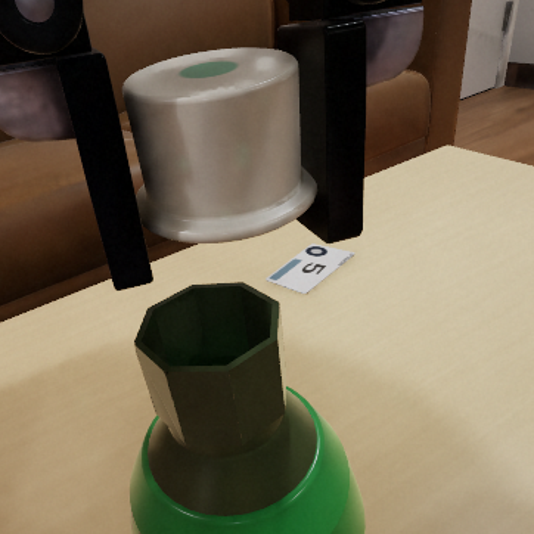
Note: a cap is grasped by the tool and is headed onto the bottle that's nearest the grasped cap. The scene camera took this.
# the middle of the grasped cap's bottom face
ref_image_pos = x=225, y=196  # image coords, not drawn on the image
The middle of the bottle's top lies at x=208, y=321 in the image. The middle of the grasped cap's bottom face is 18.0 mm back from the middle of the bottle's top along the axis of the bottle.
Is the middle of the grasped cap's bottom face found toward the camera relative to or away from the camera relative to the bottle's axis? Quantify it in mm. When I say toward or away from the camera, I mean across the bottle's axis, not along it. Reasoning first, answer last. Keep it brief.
Leading end at x=225, y=196, bottle at x=208, y=321
Gap along the axis ≈ 18.0 mm
Pushed straight on, it lands at x=236, y=273
Its miss has a component of 42.9 px away from the camera
Scale that way ≈ 2.71 px/mm
Offset = 42.9 / 2.71 = 15.8 mm
So: 15.8 mm away
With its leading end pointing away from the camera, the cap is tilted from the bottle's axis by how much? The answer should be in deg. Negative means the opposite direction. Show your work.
Leading end at x=225, y=196
20 mm back along its center line: x=210, y=90
If it were straight, that would be at x=209, y=89
The difference has a component of 1.4 px toward the camera
At about 1.29 px/mm, that's 1.4 / 1.29 = 1.1 mm
Its top leans asin(1.1 / 20) = 3° that way, so its leading end points away from the camera
So: 3
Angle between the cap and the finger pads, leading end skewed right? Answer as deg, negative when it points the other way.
2
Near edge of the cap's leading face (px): x=236, y=243
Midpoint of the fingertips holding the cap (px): x=230, y=247
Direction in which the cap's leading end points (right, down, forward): [0.13, 0.77, 0.63]
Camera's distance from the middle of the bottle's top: 9.6 cm
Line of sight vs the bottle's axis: 53 degrees
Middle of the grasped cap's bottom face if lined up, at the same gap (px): x=191, y=239
